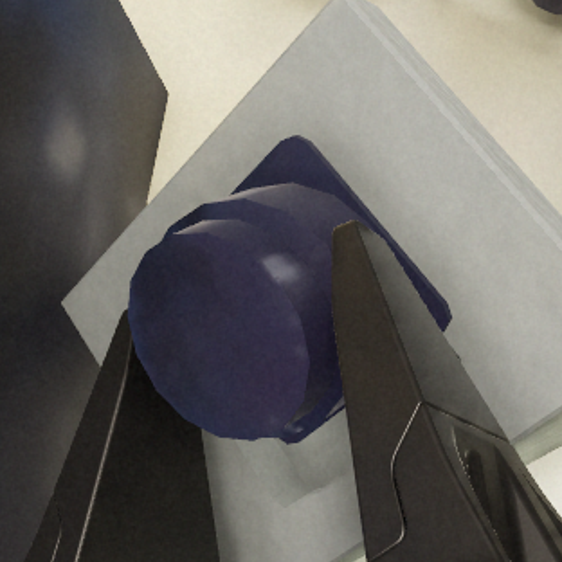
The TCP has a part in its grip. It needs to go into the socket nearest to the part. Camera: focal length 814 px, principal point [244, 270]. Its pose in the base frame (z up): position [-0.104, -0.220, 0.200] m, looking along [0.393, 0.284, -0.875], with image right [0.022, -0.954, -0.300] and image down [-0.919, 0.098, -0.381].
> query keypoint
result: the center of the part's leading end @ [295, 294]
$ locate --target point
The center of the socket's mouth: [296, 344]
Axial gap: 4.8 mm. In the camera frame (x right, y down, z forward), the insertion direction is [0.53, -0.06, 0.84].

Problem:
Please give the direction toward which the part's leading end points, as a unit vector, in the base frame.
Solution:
[0.53, -0.24, -0.81]
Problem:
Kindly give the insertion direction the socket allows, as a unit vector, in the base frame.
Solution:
[0.40, -0.27, -0.88]
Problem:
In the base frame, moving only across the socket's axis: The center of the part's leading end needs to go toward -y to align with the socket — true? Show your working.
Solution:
Move toward the bottom of the picture ≈ 9.1 mm, along [-0.92, -0.14, -0.37]
Move further from the camera ≈ 5.0 mm, along [-0.02, 0.95, -0.31]
y: 9.1 × -0.14 + 5.0 × 0.95 = 3.5 mm
=> no
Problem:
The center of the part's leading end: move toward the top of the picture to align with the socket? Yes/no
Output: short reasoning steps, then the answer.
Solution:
Leading end at [295, 294], socket at [296, 344]
Gap along the axis ≈ 4.8 mm
Pushed straight in, it lands at [307, 292]
Its miss has a component of 47.9 px toward the top of the picture
Scale that way ≈ 5.29 px/mm
Offset = 47.9 / 5.29 = 9.1 mm
=> no
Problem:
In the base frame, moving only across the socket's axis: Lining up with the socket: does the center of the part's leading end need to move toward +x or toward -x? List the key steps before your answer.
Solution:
Move toward the bottom of the picture ≈ 9.1 mm, along [-0.92, -0.14, -0.37]
Move further from the camera ≈ 5.0 mm, along [-0.02, 0.95, -0.31]
x: 9.1 × -0.92 + 5.0 × -0.02 = -8.5 mm
=> -x
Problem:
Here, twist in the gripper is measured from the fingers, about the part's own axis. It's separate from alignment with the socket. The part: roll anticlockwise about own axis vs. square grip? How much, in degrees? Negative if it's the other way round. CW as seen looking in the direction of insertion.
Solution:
20
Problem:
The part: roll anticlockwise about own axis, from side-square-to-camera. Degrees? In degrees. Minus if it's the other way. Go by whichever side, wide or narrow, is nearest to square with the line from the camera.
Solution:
12
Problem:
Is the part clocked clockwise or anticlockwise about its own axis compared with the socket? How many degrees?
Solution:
clockwise, 1 degree
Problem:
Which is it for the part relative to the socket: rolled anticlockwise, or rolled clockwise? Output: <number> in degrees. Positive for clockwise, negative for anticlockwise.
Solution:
1
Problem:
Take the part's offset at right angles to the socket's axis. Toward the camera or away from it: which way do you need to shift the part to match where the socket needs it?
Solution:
Away
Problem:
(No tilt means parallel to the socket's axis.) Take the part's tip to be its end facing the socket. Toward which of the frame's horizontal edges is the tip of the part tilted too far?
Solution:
Toward the top edge
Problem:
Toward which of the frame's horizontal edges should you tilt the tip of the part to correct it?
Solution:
Toward the bottom edge
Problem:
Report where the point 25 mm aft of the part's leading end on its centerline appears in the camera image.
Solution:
[226, 330]
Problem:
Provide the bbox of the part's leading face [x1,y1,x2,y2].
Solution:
[159, 126, 461, 446]
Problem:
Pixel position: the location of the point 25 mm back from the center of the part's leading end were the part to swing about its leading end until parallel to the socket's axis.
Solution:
[219, 307]
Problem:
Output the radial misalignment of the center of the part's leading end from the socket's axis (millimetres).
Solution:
10.4 mm
